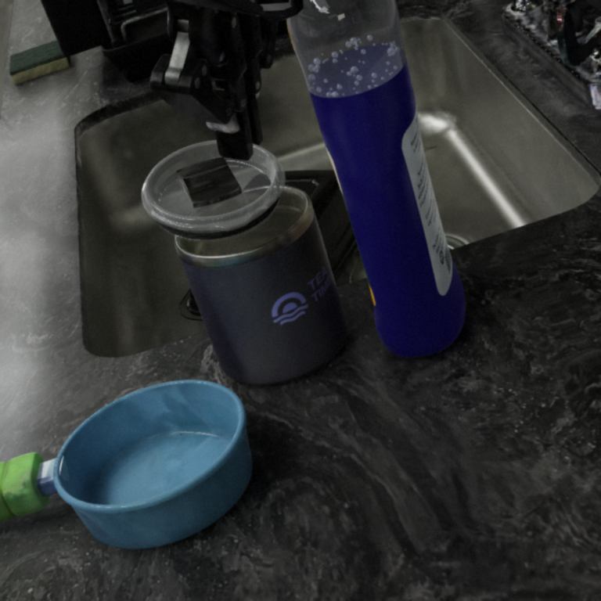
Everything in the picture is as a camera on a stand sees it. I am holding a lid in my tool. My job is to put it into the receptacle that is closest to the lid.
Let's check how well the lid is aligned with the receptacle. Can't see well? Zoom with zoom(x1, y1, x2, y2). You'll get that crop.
zoom(40, 60, 360, 380)
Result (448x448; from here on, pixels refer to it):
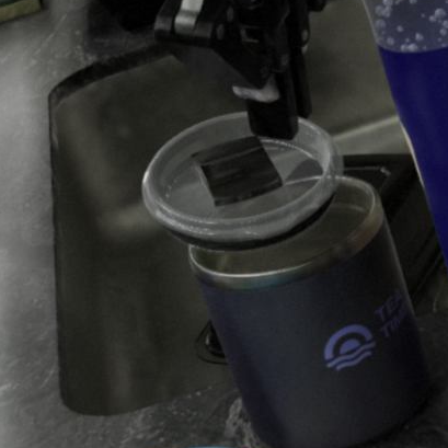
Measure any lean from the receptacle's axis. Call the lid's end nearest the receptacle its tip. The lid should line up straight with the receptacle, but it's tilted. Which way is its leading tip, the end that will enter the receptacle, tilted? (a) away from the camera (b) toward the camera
a
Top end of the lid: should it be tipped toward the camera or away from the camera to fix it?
away
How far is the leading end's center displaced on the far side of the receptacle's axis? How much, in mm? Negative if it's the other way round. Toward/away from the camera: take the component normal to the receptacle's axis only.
-3
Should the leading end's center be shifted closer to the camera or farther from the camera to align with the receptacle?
Farther
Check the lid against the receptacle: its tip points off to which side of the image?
Left
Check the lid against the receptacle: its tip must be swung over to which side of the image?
Right
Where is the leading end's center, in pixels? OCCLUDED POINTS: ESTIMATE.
(247, 200)
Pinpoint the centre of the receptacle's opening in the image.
(282, 222)
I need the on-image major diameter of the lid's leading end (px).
177 px
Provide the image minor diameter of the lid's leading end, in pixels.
103 px
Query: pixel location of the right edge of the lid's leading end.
(333, 179)
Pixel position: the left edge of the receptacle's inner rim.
(193, 253)
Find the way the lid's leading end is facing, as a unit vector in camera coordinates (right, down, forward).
[0.12, 0.75, 0.65]
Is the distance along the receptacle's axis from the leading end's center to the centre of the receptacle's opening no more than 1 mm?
No
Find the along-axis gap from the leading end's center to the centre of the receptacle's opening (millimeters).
17 mm
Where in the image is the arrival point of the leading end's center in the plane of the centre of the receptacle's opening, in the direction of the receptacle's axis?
(259, 233)
